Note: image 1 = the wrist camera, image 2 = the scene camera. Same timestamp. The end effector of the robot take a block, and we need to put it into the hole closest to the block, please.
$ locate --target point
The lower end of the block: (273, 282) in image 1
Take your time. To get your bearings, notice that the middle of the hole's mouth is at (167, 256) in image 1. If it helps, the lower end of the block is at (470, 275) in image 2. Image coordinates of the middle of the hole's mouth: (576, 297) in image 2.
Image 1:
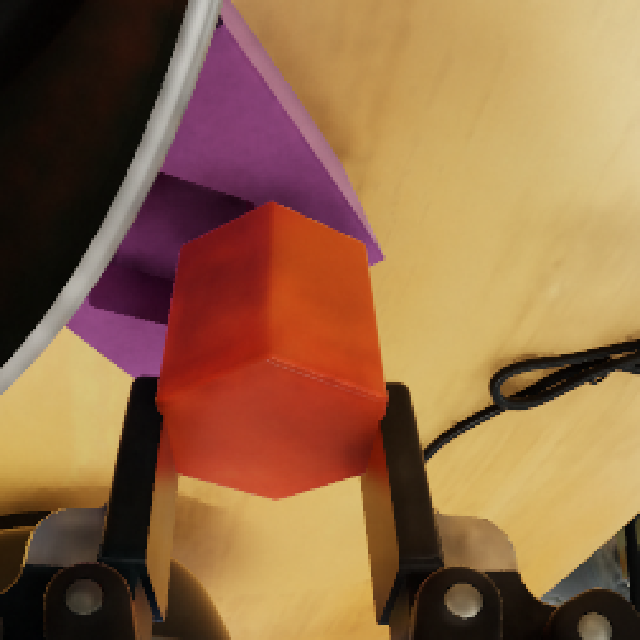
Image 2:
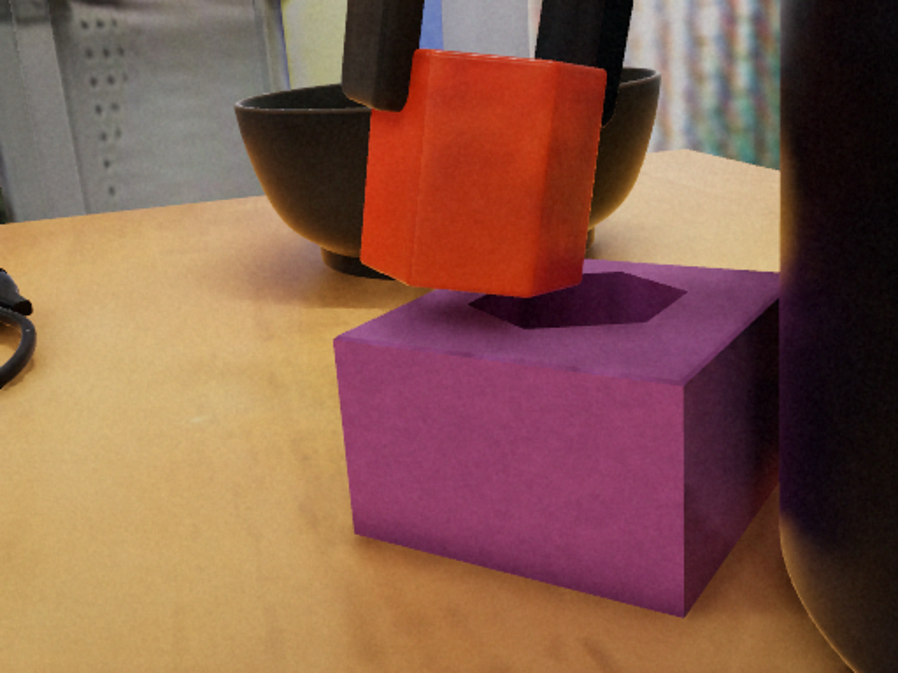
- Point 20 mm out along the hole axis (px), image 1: (174, 324)
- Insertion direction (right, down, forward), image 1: [-0.20, -0.73, 0.65]
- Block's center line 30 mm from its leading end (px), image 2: (486, 114)
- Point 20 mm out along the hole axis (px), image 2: (573, 197)
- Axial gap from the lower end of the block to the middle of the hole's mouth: 8 mm
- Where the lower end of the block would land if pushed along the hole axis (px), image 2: (472, 313)
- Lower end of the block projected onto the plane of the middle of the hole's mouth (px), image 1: (267, 258)
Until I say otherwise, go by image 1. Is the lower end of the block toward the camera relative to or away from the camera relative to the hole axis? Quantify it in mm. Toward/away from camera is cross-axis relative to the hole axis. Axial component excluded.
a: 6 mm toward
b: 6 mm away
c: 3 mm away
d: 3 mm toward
b
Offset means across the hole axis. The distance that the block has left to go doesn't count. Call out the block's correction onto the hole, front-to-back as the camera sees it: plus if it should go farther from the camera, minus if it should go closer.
-6 mm
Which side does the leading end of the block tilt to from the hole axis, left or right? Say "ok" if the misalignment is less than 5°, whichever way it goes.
Right
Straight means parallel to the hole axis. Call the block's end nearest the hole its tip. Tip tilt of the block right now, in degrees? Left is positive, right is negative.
-10°
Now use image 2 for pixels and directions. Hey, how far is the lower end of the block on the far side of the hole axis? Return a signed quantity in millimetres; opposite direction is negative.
-7
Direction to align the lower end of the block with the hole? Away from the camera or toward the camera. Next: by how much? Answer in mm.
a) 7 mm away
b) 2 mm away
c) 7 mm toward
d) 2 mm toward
a
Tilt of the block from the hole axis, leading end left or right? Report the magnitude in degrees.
Left, 9°
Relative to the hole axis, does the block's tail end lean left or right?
Right
